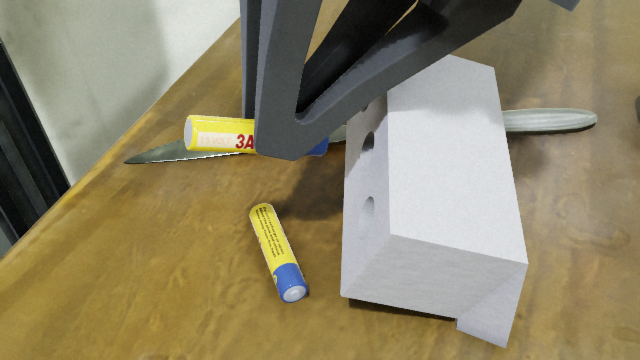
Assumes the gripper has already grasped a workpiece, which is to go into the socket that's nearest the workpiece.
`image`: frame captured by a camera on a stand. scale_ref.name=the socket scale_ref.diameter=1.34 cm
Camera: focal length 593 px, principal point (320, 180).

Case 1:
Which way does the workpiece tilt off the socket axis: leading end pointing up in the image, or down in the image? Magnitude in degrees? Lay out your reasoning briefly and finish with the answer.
Leading end at (324, 140)
30 mm back along its center line: (235, 135)
If it were straight, that would be at (232, 117)
The difference has a component of 16.2 px down in the image
At about 3.31 px/mm, that's 16.2 / 3.31 = 4.9 mm
Its rear end leans asin(4.9 / 30) = 9° that way, so its leading end points up in the image
=> Up, 9°
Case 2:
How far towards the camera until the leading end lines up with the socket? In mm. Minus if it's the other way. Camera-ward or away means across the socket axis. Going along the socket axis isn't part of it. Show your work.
Leading end at (324, 140), socket at (366, 151)
Gap along the axis ≈ 14.5 mm
Pushed straight in, it lands at (366, 151)
Its miss has a component of 0.1 px farther from the camera
Scale that way ≈ 0.85 px/mm
Offset = 0.1 / 0.85 = 0.1 mm
=> +0.1
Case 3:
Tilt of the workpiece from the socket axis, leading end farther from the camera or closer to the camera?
Farther
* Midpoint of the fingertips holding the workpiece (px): (268, 145)
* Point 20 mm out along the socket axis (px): (307, 136)
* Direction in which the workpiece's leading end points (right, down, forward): [0.88, 0.02, 0.47]
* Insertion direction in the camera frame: [0.95, 0.22, 0.21]
